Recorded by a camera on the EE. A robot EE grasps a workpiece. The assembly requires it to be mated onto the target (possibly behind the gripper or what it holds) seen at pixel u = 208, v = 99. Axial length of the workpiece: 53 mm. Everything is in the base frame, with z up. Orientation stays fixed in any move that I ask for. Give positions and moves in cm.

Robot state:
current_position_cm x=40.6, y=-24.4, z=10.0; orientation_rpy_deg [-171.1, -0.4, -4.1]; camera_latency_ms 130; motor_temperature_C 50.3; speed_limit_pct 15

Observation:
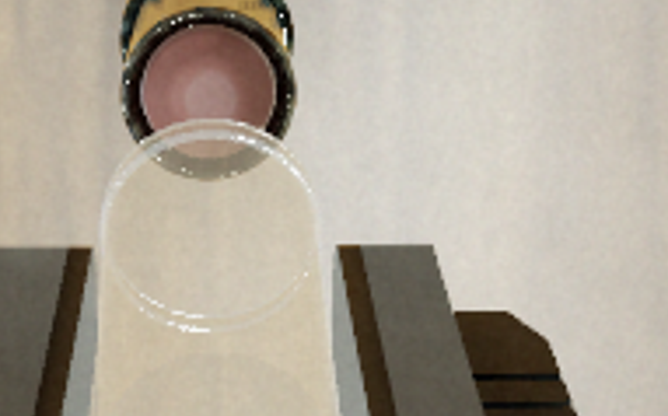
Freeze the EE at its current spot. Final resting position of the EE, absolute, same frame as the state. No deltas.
x=40.6, y=-24.4, z=10.0
